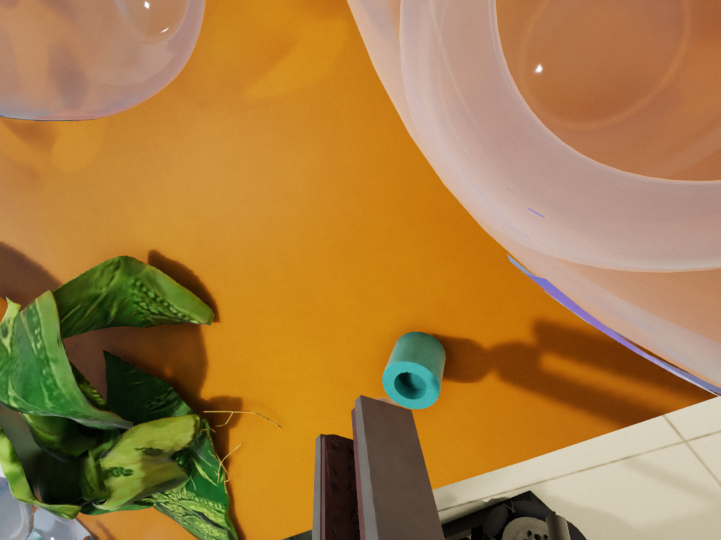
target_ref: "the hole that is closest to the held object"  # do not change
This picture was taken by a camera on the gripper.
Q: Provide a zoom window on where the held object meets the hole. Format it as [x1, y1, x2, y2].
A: [330, 320, 450, 440]
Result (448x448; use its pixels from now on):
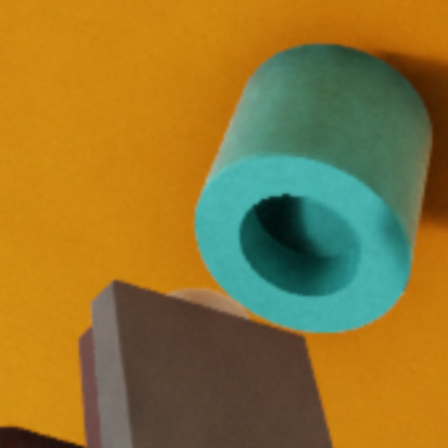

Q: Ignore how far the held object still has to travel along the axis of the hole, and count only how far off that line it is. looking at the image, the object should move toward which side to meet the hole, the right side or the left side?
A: the right side

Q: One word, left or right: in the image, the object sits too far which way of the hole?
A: left

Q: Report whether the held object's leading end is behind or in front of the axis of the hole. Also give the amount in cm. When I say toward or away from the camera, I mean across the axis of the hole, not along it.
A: in front, 0.5 cm

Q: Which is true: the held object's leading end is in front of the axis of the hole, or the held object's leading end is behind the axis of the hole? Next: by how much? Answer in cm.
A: in front, 0.5 cm

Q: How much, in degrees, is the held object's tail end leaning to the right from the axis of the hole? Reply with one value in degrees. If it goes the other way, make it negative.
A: -1

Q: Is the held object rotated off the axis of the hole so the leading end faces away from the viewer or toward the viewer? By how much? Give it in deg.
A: away, 1°

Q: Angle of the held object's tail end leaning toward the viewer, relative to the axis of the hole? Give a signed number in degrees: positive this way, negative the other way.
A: 1

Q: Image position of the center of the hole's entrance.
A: (299, 246)

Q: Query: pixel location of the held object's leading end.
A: (207, 329)

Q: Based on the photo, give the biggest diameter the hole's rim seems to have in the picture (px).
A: 127 px

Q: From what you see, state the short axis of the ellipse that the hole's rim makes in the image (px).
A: 95 px

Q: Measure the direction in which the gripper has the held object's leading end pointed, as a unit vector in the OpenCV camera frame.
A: [0.32, -0.35, 0.88]

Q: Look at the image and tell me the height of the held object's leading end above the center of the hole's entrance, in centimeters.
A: 2.2 cm

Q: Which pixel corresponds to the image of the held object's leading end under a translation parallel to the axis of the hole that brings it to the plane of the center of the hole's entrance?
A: (254, 194)
